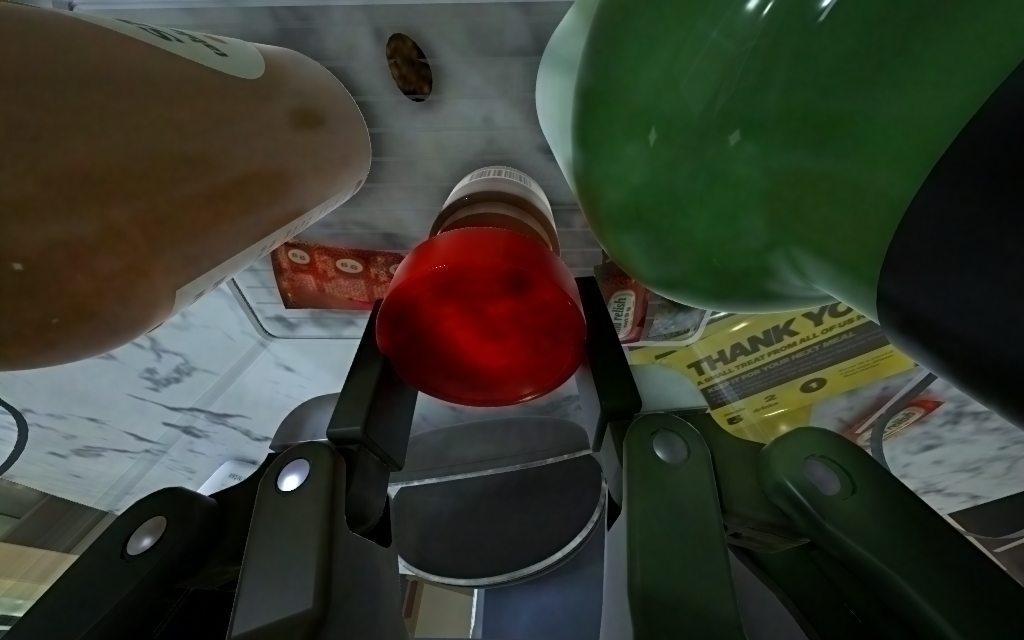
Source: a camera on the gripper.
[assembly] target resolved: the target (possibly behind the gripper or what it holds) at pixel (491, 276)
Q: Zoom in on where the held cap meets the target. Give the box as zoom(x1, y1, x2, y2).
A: zoom(310, 110, 630, 430)
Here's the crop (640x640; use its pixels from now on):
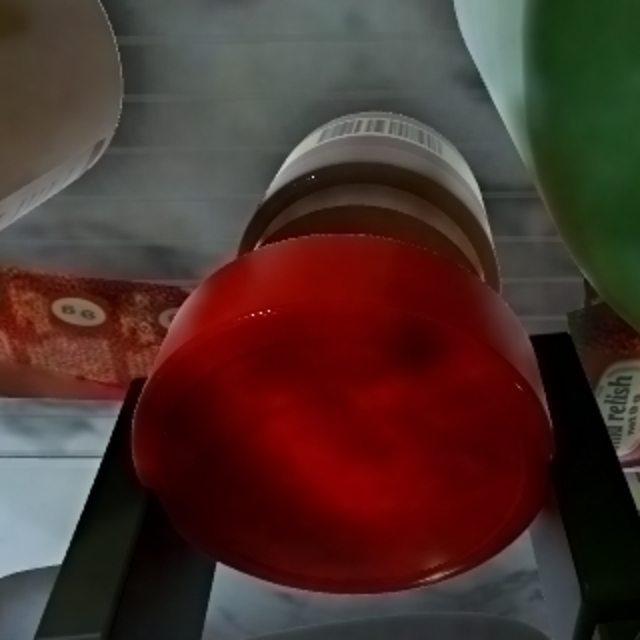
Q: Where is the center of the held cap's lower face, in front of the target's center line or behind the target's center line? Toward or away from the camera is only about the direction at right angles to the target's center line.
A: in front
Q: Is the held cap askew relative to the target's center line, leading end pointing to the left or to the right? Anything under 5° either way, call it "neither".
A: neither
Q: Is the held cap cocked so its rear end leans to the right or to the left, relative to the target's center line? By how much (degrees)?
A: right, 2°
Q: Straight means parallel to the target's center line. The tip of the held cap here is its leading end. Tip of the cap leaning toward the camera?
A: Yes
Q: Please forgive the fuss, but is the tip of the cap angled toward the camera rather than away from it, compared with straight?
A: Yes
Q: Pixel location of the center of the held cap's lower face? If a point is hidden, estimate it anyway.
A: [352, 404]
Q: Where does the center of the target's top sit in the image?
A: [362, 333]
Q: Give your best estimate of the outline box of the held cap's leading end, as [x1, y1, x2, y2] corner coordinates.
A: [162, 232, 539, 520]
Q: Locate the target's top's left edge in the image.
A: [232, 313]
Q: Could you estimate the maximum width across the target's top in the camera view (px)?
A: 261 px
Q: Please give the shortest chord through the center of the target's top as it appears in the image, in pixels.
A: 227 px
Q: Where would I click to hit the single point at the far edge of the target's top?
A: [348, 433]
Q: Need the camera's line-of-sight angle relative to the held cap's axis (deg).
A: 41°
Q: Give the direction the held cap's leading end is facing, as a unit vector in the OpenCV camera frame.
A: [0.00, -0.68, 0.74]
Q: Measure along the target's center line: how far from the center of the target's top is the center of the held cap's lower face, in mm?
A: 24.0 mm
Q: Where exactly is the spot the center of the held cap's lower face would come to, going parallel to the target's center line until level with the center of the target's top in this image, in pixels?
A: [366, 312]
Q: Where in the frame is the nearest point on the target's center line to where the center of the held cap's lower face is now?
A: [349, 428]
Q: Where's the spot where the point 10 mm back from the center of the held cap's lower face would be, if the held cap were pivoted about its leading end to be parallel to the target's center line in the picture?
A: [345, 458]
